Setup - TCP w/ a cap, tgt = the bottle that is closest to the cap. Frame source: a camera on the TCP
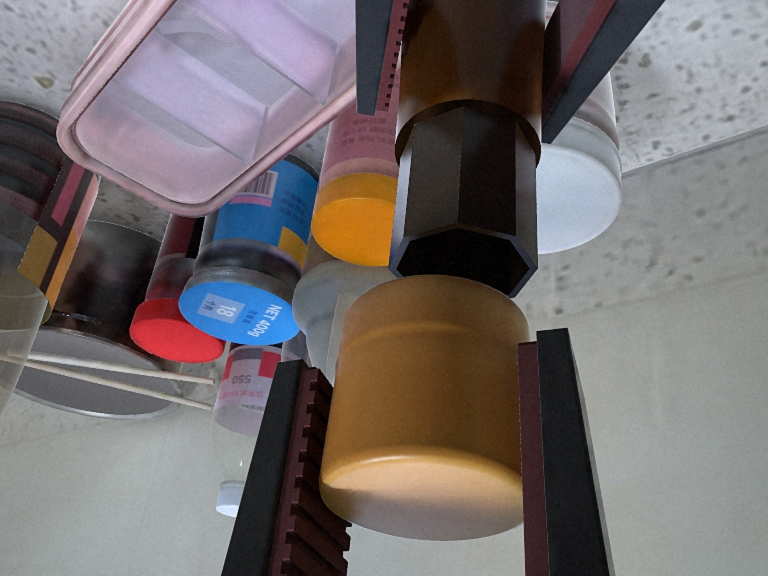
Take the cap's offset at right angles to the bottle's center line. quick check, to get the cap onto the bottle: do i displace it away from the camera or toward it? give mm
away from the camera, 2 mm

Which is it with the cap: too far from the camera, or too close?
Too close to the camera, 2 mm.

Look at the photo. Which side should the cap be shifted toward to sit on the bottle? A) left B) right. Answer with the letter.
B

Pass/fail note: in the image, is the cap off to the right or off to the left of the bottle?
Off to the left

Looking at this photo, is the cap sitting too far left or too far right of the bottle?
It's sitting too far left.

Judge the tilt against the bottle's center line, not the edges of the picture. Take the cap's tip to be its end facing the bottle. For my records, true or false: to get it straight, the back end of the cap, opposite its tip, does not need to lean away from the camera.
False

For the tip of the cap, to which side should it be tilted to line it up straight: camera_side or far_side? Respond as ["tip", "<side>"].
["tip", "camera_side"]

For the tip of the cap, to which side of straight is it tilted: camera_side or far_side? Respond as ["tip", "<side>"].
["tip", "far_side"]
